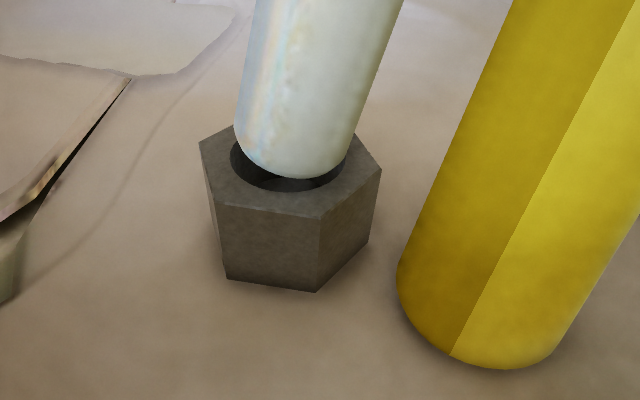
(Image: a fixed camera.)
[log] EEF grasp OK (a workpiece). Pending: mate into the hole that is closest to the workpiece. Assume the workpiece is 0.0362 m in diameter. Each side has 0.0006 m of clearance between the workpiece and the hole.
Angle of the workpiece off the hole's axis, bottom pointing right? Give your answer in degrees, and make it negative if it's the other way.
-12
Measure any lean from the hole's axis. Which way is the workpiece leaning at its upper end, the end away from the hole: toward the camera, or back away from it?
Toward the camera
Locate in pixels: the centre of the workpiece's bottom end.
[289, 140]
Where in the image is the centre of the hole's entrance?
[288, 154]
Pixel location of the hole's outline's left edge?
[229, 153]
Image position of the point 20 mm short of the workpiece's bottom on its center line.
[304, 87]
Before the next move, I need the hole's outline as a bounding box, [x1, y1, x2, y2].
[229, 123, 345, 192]
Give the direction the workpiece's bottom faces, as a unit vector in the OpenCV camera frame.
[-0.26, 0.65, 0.71]
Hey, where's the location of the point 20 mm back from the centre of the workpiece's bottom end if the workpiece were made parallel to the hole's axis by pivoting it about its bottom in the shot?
[290, 82]
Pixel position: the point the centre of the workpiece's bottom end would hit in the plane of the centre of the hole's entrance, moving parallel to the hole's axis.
[289, 153]
